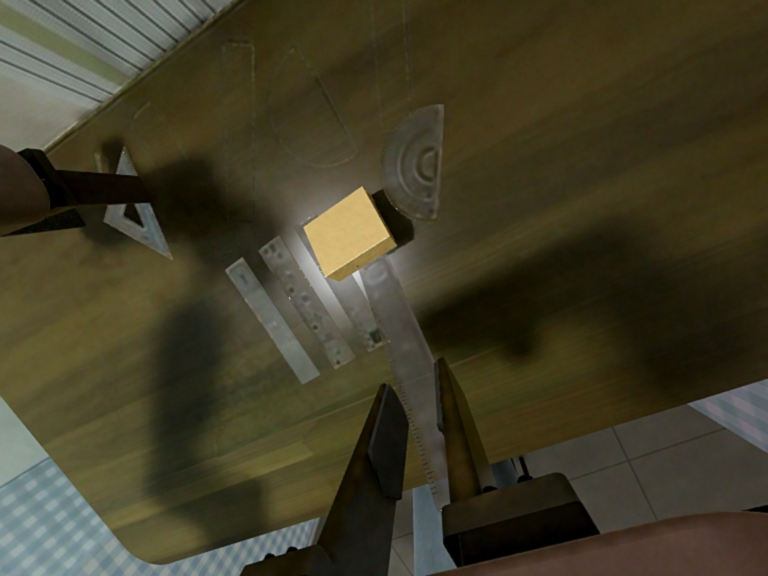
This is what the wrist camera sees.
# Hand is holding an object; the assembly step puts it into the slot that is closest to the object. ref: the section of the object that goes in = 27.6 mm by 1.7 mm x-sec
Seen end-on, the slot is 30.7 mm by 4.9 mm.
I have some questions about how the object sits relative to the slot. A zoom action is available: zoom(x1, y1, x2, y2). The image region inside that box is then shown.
zoom(290, 210, 450, 370)
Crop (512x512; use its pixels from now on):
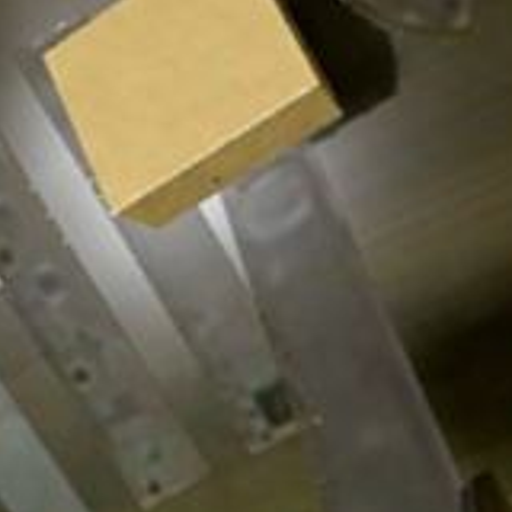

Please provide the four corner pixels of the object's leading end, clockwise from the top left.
[219, 189], [306, 138], [308, 141], [223, 192]

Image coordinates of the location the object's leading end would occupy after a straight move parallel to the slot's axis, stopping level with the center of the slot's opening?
[258, 155]

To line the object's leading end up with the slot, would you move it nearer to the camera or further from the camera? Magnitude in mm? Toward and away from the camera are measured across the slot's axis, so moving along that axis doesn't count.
0 mm

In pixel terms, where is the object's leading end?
[263, 165]

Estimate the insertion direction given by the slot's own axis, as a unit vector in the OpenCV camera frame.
[-0.43, -0.85, 0.29]

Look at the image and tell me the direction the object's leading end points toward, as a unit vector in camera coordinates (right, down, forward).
[-0.29, -0.75, 0.59]

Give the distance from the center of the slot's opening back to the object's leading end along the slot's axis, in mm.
3

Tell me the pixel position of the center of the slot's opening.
[263, 151]

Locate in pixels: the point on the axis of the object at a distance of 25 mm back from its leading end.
[291, 237]

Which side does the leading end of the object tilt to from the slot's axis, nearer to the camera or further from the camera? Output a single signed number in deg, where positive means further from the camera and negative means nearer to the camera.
19

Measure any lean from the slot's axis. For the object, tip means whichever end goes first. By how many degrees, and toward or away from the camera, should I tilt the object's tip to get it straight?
19 degrees, toward the camera.

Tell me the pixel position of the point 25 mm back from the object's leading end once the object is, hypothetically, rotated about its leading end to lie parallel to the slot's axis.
[305, 247]
